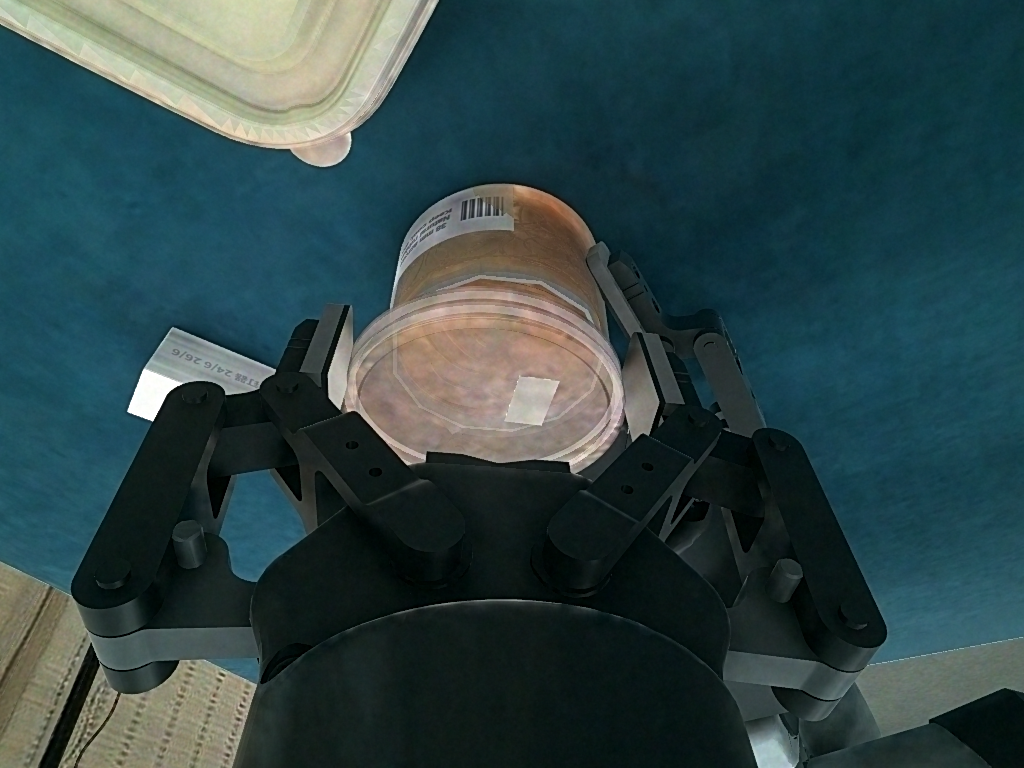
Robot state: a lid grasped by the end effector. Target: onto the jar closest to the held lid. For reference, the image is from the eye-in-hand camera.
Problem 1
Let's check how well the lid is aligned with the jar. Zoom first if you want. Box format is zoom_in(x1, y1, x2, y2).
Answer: zoom_in(280, 140, 730, 590)
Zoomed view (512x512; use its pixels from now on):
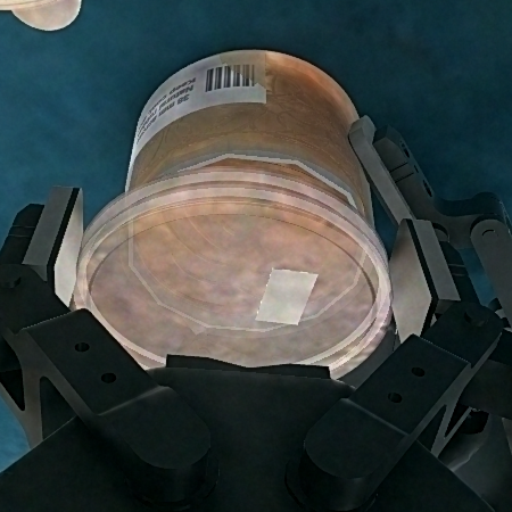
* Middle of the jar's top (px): (247, 253)
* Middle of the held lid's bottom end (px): (233, 284)
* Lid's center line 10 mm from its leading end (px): (232, 312)
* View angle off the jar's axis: 43°
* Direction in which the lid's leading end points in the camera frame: [0.00, -0.76, 0.66]
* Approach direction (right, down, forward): [-0.01, -0.71, 0.70]
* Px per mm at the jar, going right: 3.1
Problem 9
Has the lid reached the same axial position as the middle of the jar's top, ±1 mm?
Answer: No
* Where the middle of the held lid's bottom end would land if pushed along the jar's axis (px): (235, 211)
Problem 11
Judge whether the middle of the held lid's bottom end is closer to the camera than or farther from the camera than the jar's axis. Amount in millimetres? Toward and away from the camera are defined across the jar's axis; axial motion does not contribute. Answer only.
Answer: 18 mm closer
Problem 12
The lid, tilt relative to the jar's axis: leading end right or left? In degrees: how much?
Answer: 1° right
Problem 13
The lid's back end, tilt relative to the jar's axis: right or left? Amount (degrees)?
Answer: 1° left
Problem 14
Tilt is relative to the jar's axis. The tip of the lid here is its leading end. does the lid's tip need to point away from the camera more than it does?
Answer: yes
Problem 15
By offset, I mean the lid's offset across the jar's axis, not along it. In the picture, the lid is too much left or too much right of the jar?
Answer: Too much left
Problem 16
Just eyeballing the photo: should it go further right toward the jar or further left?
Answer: It should go further right.
